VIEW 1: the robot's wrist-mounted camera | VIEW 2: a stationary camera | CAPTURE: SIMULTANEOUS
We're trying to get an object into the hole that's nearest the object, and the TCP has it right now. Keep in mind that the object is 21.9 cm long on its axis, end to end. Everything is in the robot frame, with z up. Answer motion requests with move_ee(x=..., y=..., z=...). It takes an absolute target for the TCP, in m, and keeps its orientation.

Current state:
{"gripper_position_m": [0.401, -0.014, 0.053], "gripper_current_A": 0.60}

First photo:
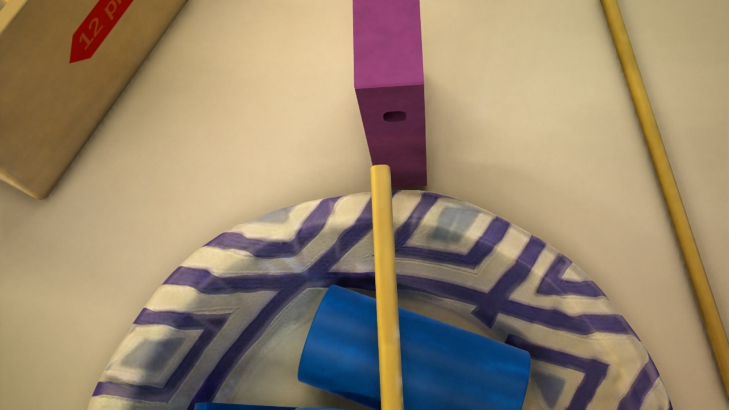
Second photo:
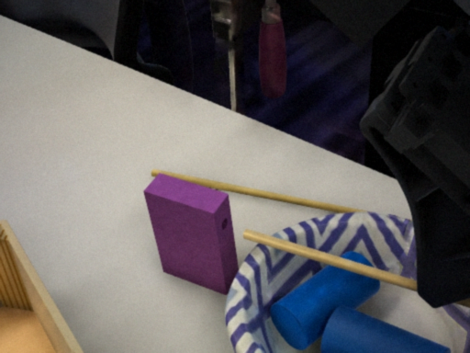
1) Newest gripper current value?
0.60 A
